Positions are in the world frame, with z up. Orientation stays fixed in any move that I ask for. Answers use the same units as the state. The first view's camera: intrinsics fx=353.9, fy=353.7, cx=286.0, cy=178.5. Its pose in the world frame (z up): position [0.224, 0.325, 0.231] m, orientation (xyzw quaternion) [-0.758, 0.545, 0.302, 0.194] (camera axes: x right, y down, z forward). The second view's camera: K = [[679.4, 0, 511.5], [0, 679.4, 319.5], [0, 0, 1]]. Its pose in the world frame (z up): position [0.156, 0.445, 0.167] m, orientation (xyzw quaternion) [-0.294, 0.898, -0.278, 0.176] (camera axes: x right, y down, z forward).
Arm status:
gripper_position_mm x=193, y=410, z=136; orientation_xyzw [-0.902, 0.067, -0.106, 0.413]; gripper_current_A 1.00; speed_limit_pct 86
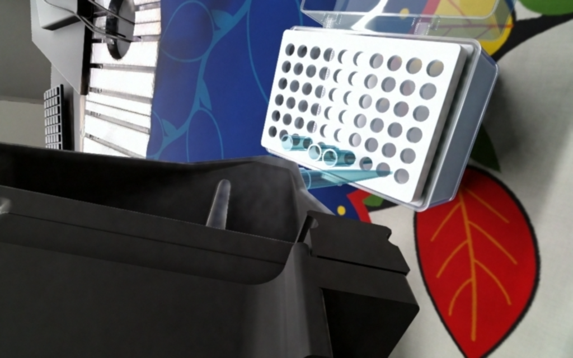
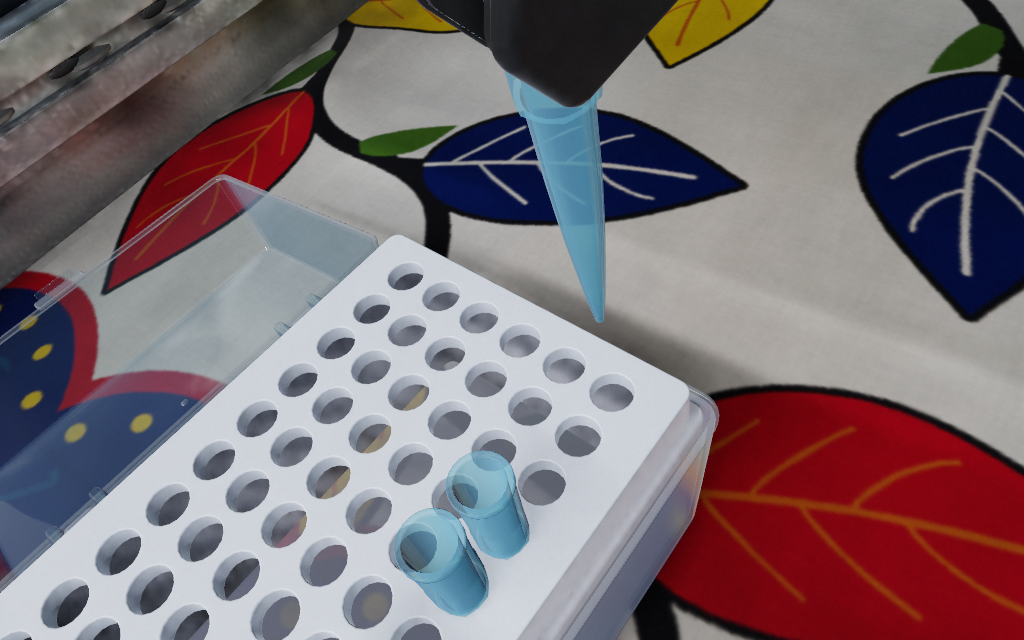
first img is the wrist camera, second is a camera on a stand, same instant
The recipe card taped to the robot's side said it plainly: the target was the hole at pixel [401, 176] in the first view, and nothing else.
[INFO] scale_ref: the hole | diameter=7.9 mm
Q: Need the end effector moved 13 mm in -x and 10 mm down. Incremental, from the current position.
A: x=-13, y=0, z=-10
